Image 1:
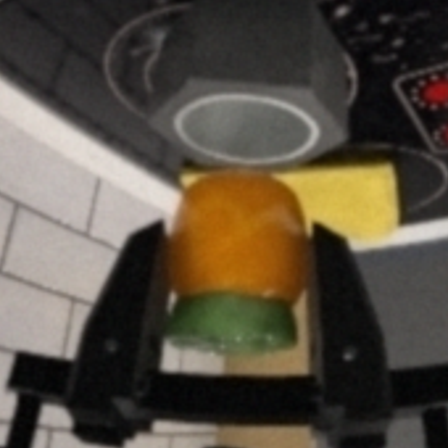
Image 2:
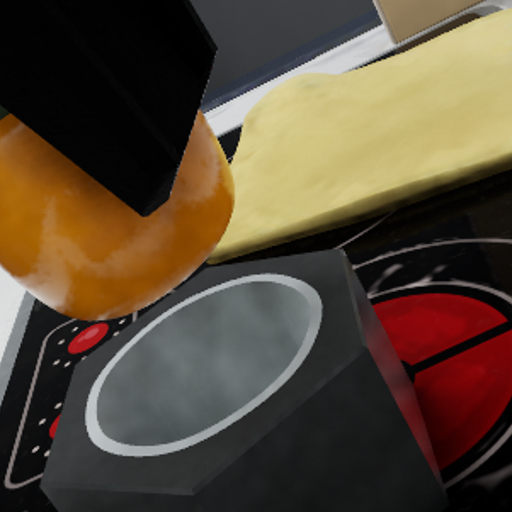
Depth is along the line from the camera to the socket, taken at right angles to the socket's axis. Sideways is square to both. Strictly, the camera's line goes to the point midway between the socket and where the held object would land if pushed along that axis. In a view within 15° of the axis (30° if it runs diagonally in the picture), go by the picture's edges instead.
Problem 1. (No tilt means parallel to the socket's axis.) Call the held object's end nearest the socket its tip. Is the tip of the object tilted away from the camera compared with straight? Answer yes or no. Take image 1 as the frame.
yes
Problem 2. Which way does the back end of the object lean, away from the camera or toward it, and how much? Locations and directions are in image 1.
Toward the camera, 5 degrees.
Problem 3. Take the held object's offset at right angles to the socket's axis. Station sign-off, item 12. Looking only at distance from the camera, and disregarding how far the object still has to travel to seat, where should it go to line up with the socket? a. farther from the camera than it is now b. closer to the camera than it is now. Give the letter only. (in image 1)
b
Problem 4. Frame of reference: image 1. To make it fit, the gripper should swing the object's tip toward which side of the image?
Right
